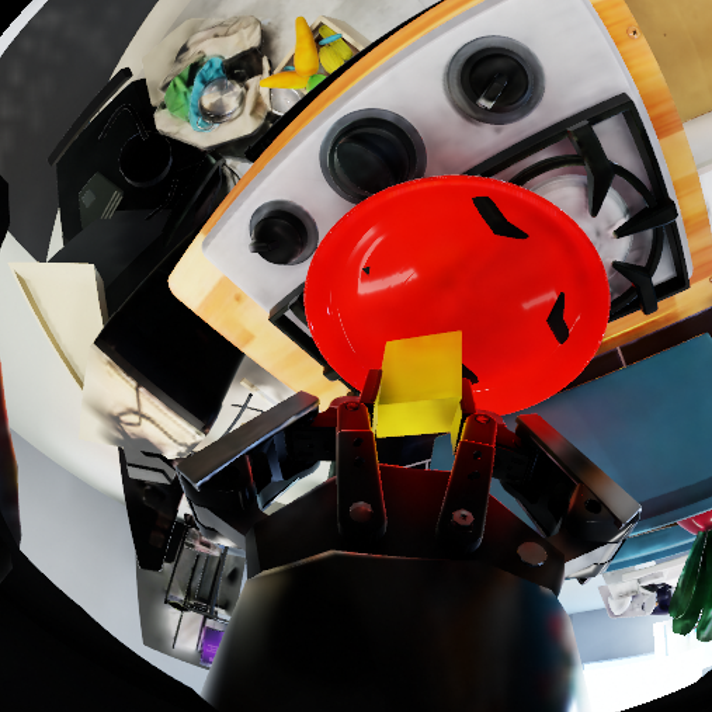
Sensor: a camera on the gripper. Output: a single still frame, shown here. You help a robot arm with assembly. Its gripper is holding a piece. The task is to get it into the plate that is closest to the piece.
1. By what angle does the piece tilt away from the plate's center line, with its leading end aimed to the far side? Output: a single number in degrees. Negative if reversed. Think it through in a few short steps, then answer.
Leading end at (421, 355)
30 mm back along its center line: (416, 401)
If it were straight, that would be at (416, 400)
The difference has a component of 1.4 px to the far side
At about 1.3 px/mm, that's 1.4 / 1.3 = 1.1 mm
Its rear end leans asin(1.1 / 30) = 2° that way, so its leading end points to the near side
Final answer: -2
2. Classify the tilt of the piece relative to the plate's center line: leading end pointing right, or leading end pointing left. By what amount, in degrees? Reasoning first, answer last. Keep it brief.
Leading end at (421, 355)
30 mm back along its center line: (416, 401)
If it were straight, that would be at (416, 400)
The difference has a component of 0.9 px right
At about 2.12 px/mm, that's 0.9 / 2.12 = 0.4 mm
Its rear end leans asin(0.4 / 30) = 1° that way, so its leading end points left
Final answer: left, 1°
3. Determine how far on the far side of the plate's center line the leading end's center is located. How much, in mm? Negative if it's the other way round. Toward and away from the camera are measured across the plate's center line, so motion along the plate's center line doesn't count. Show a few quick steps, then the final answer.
Leading end at (421, 355), plate at (456, 329)
Gap along the axis ≈ 27.9 mm
Pushed straight in, it lands at (425, 321)
Its miss has a component of 5.9 px to the near side
Scale that way ≈ 1.31 px/mm
Offset = 5.9 / 1.31 = 4.5 mm
Final answer: -4.5
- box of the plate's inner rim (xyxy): [307, 180, 607, 418]
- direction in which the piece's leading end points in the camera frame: [0.07, -0.76, 0.64]
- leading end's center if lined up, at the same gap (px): (456, 363)
